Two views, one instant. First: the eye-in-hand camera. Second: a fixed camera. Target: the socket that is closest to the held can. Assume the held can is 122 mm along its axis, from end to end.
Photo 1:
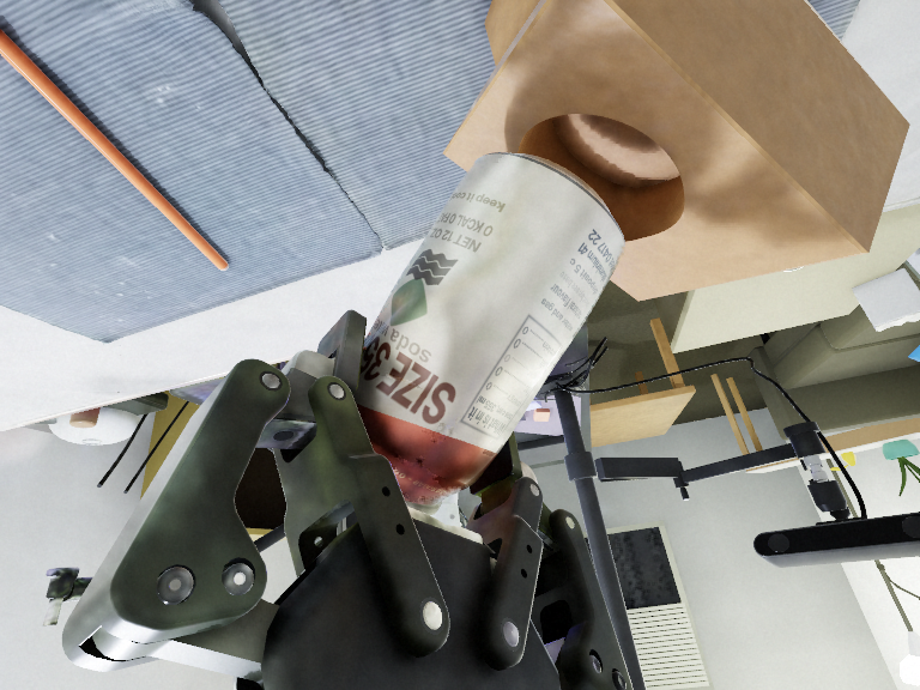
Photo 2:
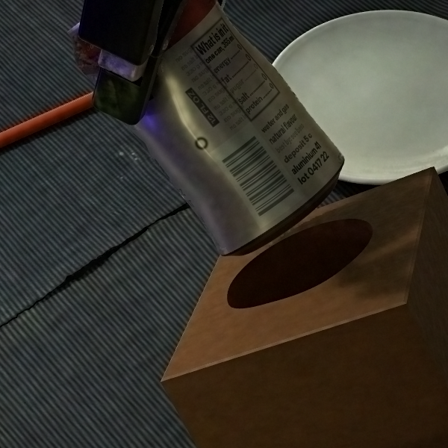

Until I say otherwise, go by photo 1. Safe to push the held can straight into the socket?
Not yet. Swing the held can's tail end 6° to the right and 11° nearer to the camera, pivoting on its leading end. Shift the held can 10.7 mm to the right and 5.7 mm further from the camera. Then guide it straight in.
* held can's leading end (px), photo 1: [557, 201]
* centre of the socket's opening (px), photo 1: [595, 188]
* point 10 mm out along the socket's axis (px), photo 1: [585, 207]
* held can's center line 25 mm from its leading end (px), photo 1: [521, 255]
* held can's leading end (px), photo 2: [288, 216]
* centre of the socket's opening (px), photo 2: [296, 262]
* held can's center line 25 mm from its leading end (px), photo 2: [253, 172]
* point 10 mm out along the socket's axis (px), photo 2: [286, 243]
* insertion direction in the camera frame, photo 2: [0.47, 0.83, 0.29]
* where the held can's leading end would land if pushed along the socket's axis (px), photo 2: [304, 249]
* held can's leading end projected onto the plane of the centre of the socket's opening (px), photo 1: [575, 168]
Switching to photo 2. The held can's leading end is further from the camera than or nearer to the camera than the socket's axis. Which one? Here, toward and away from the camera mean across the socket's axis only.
further
